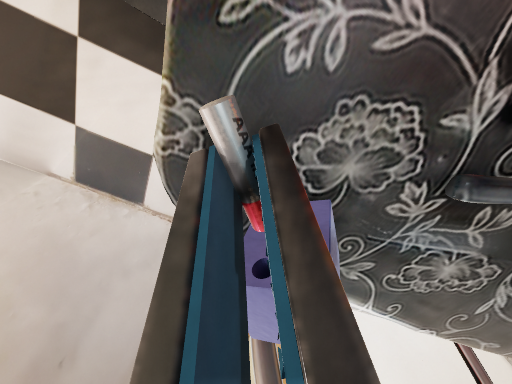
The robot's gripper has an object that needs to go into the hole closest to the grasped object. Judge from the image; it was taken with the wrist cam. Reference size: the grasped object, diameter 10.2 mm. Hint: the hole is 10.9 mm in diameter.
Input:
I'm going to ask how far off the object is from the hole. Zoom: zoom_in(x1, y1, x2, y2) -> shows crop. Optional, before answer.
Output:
zoom_in(190, 80, 390, 280)
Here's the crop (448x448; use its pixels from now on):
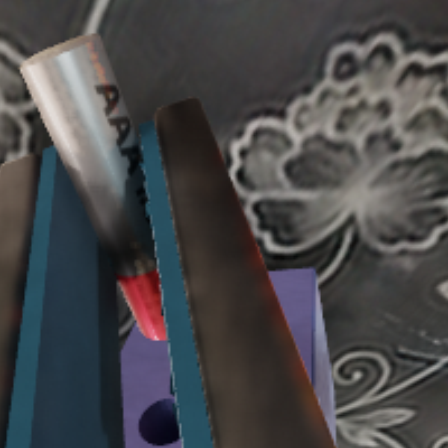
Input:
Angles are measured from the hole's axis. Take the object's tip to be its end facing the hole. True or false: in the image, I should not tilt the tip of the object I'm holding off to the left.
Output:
False
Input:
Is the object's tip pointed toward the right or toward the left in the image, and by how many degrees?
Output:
Toward the right, 3°
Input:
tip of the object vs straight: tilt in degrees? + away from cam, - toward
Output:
+2°
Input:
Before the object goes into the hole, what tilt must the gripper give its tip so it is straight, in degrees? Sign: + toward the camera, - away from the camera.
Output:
+2°
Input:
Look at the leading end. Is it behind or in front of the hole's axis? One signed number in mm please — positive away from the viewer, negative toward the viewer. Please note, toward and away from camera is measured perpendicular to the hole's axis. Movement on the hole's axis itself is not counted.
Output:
-2.3
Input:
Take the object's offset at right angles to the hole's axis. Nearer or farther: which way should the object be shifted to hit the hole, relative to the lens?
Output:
Farther
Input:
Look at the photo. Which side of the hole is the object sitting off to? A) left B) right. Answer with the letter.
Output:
B
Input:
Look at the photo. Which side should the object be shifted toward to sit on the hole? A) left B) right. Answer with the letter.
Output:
A
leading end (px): (172, 324)
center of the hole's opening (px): (165, 420)
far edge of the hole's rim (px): (159, 400)
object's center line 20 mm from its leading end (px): (129, 221)
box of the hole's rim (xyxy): [138, 398, 193, 445]
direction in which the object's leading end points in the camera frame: [0.33, 0.81, 0.48]
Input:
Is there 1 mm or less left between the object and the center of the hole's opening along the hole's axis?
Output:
no
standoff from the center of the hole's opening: 21.9 mm
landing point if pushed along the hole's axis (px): (204, 415)
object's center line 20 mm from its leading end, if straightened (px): (135, 216)
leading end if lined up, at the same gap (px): (129, 331)
